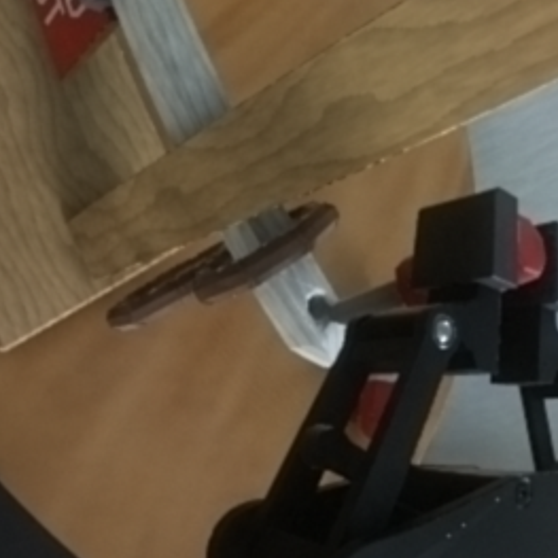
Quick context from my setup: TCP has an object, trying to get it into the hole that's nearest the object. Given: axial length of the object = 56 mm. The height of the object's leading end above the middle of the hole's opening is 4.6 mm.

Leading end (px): (331, 317)
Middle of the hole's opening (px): (321, 306)
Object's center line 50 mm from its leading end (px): (503, 252)
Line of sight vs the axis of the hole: 43°
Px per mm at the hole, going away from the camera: 2.9
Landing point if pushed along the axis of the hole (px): (318, 319)
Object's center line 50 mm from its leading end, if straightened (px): (508, 272)
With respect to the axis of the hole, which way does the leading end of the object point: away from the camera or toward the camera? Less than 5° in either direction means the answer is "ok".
ok
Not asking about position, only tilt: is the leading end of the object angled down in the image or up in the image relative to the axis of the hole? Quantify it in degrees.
Down, 5°
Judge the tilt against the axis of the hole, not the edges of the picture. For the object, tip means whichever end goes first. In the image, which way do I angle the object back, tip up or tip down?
Tip up
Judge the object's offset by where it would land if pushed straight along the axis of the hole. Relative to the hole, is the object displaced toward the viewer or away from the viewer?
Toward the viewer
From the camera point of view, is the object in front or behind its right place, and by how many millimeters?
In front, 2.0 mm
